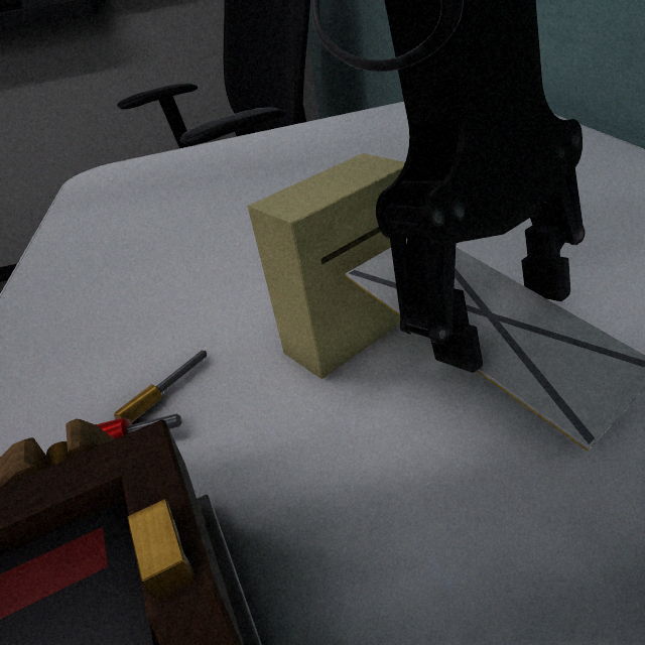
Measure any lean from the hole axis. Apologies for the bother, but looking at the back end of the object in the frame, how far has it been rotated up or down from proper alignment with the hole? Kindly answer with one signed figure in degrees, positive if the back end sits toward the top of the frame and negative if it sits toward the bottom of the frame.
-10°
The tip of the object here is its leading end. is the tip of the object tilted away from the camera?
no
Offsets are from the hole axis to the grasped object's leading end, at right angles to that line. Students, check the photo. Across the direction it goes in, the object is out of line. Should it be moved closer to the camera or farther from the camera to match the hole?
Closer
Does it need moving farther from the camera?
No.
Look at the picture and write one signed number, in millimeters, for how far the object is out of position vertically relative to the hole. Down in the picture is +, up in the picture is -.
+2 mm
